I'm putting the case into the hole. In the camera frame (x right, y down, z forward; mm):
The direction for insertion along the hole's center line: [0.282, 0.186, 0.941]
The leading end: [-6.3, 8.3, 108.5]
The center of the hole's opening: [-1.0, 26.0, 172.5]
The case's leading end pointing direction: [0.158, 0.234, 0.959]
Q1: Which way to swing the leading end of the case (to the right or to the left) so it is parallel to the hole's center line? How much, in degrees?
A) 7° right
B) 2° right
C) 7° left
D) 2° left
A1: A
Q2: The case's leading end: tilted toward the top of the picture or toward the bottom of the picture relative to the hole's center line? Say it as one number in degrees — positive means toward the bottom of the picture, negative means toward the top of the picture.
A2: 2
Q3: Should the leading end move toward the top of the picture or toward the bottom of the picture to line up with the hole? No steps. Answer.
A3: Down
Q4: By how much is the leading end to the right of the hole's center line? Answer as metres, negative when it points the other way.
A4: 0.0136
